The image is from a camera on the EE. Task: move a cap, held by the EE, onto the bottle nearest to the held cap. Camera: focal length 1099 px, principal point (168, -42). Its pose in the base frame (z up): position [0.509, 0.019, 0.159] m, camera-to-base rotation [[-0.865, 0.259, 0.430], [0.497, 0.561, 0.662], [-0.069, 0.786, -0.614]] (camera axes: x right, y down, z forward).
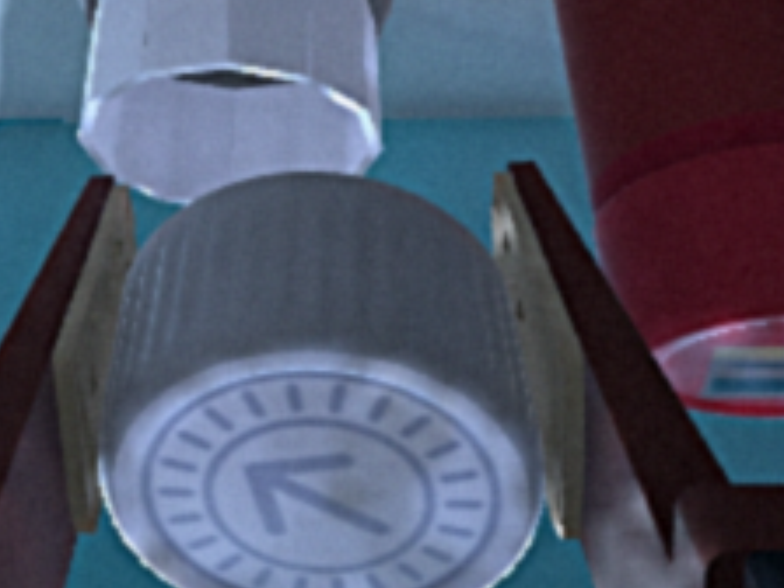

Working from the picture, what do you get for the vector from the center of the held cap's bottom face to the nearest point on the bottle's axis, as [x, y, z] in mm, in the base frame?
[9.8, -5.2, 0.0]
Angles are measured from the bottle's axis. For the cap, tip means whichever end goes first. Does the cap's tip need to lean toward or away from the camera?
It needs to lean toward the camera.
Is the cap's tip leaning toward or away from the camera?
It's leaning away from the camera.
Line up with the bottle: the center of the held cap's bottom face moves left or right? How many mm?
11 mm left
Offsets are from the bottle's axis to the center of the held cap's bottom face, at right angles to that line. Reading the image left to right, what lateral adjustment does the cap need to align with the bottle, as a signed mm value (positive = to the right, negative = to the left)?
-11 mm
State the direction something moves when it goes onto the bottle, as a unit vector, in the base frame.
[0.00, 0.00, -1.00]
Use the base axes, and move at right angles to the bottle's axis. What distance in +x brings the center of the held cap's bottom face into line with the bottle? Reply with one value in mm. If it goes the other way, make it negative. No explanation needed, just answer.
10
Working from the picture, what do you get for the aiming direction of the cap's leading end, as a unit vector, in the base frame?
[0.18, 0.38, -0.91]
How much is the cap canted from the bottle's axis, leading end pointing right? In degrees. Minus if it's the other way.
1
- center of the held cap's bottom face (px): (313, 324)
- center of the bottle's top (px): (227, 145)
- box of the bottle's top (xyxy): [79, 64, 377, 209]
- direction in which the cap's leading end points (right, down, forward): [0.10, -0.45, 0.89]
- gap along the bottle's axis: 24 mm
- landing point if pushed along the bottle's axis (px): (311, 148)
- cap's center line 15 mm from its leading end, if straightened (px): (314, 457)
